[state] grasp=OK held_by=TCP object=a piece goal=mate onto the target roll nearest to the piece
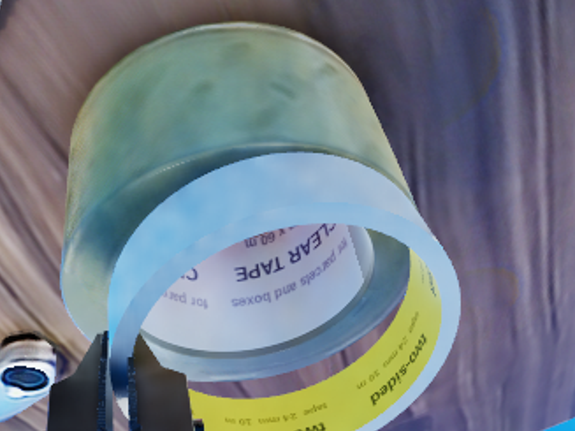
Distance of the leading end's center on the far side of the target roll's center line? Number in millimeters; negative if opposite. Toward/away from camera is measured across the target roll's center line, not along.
-11.1

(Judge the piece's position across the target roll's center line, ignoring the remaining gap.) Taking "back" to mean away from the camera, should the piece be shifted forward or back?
back

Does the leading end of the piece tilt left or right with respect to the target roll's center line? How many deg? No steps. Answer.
Left, 4.6°

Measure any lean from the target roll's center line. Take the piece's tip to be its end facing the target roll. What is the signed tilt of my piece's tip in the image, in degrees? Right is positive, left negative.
-4.6°

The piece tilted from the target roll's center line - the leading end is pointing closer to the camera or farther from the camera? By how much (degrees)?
Farther, 12.2°

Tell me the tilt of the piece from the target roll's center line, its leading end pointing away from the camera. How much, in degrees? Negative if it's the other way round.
12.2
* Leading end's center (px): x=274, y=299
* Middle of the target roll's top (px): x=246, y=288
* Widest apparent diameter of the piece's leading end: 328 px
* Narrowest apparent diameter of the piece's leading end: 246 px
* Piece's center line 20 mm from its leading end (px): x=289, y=347
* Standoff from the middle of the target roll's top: 14.4 mm
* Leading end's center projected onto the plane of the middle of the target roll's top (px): x=266, y=261
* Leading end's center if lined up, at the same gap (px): x=252, y=326
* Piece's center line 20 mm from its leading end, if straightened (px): x=284, y=358
